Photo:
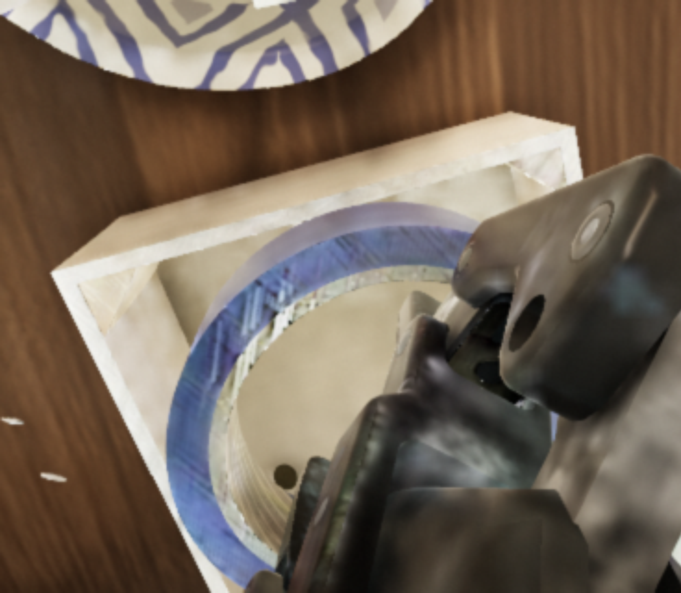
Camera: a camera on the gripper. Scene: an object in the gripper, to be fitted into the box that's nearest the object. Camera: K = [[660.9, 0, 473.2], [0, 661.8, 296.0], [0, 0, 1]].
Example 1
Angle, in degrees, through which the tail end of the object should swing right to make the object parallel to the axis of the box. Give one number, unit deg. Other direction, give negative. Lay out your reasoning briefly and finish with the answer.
Leading end at (393, 393)
10 mm back along its center line: (398, 412)
If it were straight, that would be at (398, 412)
The difference has a component of 0.6 px right
At about 4.22 px/mm, that's 0.6 / 4.22 = 0.1 mm
Its tail end leans asin(0.1 / 10) = 1° that way, so its leading end points left
So: -1
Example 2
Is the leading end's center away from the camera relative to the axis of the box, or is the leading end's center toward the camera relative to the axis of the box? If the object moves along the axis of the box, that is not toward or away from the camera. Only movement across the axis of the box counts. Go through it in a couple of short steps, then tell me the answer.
Leading end at (393, 393), box at (396, 418)
Gap along the axis ≈ 14.3 mm
Pushed straight in, it lands at (387, 369)
Its miss has a component of 49.0 px toward the camera
Scale that way ≈ 3.21 px/mm
Offset = 49.0 / 3.21 = 15.3 mm
So: toward
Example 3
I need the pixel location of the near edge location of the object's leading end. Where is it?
(349, 206)
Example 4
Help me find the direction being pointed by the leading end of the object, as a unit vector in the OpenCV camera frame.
[-0.24, -0.32, 0.92]
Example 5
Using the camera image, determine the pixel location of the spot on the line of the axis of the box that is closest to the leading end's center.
(402, 445)
